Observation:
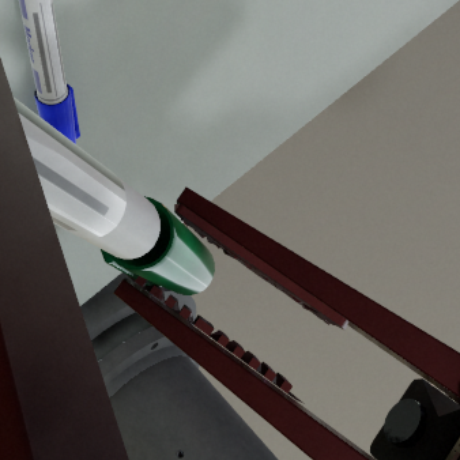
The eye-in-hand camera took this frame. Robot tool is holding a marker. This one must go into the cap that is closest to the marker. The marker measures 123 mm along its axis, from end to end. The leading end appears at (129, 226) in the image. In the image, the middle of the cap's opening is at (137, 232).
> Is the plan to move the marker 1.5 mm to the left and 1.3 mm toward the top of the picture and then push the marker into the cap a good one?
Yes. It's already straight, so go ahead.
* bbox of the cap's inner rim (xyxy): [105, 199, 170, 265]
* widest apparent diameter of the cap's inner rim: 67 px
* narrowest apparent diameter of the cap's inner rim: 64 px
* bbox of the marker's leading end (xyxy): [98, 194, 161, 259]
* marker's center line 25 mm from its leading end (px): (89, 200)
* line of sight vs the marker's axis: 20.3 degrees
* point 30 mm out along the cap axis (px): (92, 200)
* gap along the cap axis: 11.2 mm
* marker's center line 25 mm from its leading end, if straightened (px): (89, 199)
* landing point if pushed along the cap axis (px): (145, 237)
